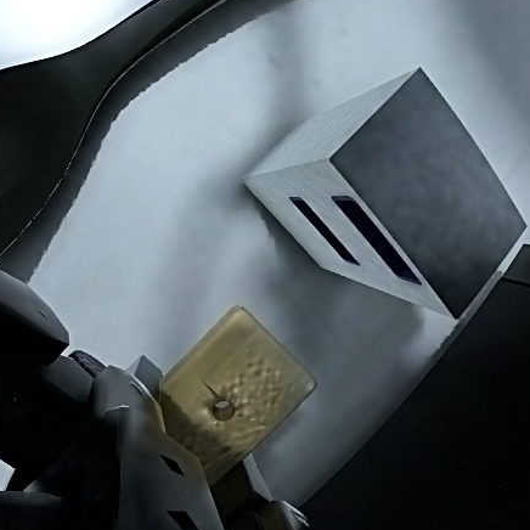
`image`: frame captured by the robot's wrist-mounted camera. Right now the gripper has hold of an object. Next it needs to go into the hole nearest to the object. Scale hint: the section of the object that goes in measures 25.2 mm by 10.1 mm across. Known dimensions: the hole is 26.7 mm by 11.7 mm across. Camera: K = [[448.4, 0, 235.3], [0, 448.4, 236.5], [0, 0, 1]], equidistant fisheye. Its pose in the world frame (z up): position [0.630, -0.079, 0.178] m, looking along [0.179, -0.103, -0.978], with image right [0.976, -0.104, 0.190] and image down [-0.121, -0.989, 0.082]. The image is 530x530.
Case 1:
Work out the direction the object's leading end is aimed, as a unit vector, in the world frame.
[0.79, 0.61, -0.01]
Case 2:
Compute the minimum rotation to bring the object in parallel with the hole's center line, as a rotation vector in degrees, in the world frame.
[0, -1, 0]
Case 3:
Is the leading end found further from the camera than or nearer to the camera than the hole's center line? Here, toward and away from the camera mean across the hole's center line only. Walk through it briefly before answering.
Leading end at (279, 341), hole at (377, 240)
Gap along the axis ≈ 33.4 mm
Pushed straight in, it lands at (380, 235)
Its miss has a component of 6.1 px nearer to the camera
Scale that way ≈ 1.24 px/mm
Offset = 6.1 / 1.24 = 4.9 mm
Answer: Nearer
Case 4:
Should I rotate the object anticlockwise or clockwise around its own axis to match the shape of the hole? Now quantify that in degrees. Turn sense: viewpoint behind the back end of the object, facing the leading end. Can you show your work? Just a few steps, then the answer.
Across its leading end, its midline runs from (240, 303) to (316, 377)
Matched to the hole, that would run from (241, 304) to (313, 375)
So it's rolled about 9° anticlockwise
Answer: Clockwise, 9 degrees
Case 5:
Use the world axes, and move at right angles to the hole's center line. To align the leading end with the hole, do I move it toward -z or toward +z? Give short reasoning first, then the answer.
Move to the right ≈ 0.2 mm, along [0.56, -0.72, 0.41]
Move further from the camera ≈ 4.9 mm, along [0.25, -0.33, -0.91]
z: 0.2 × 0.41 + 4.9 × -0.91 = -4.4 mm
Answer: -z
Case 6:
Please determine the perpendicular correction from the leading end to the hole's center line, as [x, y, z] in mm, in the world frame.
[1.4, -1.8, -4.3]
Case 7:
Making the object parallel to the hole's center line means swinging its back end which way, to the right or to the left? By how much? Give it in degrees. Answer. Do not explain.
0 degrees
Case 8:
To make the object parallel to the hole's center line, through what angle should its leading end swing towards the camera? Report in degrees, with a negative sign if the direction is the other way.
1
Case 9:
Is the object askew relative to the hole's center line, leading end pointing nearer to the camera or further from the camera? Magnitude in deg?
Further, 1 degree
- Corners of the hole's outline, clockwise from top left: (333, 200), (354, 200), (420, 282), (395, 274)
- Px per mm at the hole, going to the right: 4.1
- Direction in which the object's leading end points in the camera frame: [0.71, -0.70, 0.09]
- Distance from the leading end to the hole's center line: 4.9 mm
